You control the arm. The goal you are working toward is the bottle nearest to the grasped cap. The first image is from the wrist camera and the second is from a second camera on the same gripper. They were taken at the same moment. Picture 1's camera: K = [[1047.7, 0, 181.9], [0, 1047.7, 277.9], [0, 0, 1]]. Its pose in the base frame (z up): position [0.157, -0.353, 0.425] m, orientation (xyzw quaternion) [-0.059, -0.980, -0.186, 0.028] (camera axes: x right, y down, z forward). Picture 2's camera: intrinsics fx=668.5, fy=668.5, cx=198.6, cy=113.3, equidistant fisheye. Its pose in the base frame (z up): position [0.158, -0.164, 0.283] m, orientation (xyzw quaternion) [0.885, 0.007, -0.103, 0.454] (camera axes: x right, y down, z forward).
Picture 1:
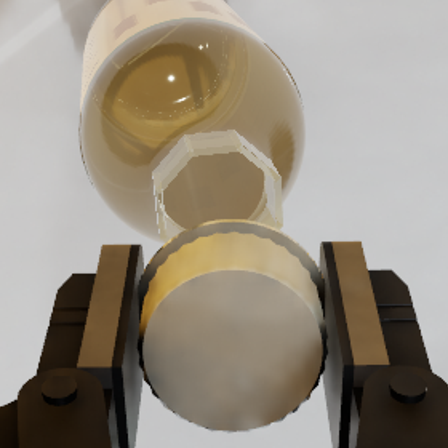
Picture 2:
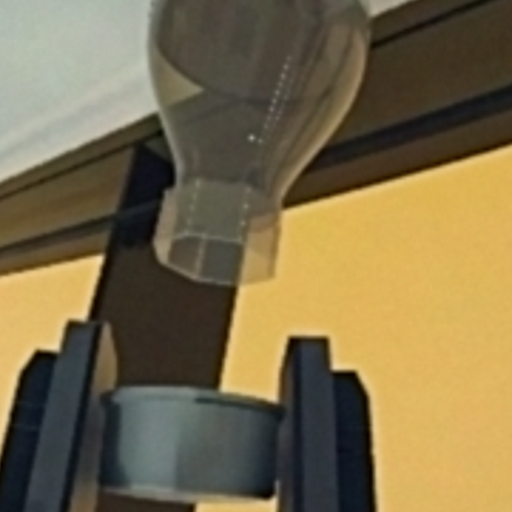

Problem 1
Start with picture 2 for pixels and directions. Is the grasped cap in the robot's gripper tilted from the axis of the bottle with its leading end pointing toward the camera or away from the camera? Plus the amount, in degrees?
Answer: 1 deg away
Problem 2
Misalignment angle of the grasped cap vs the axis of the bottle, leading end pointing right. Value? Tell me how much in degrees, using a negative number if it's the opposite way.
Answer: -7
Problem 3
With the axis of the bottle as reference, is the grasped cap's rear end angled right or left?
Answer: right
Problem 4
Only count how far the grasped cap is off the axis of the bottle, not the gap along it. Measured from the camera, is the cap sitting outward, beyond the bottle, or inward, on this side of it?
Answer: Inward
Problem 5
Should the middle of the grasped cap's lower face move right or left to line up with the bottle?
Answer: left
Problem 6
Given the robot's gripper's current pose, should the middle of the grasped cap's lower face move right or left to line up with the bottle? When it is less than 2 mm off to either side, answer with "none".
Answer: none
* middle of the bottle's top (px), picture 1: x=220, y=207
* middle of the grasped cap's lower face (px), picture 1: x=231, y=310
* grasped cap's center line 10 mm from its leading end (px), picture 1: x=232, y=336
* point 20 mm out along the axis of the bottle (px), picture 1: x=232, y=241
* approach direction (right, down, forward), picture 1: [-0.08, -0.36, 0.93]
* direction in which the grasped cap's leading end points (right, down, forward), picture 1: [0.04, -0.38, 0.92]
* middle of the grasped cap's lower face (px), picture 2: x=192, y=408
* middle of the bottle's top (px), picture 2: x=215, y=261
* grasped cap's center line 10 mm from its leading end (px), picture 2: x=188, y=463
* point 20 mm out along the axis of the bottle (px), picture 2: x=196, y=354
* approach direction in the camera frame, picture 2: [0.19, -0.80, 0.57]
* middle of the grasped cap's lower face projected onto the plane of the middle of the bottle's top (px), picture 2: x=224, y=246
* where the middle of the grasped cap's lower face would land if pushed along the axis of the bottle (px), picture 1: x=212, y=247
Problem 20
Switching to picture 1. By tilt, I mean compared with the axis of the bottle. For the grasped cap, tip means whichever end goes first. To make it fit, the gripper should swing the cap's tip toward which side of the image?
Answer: Left
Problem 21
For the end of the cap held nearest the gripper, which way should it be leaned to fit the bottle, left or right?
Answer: right
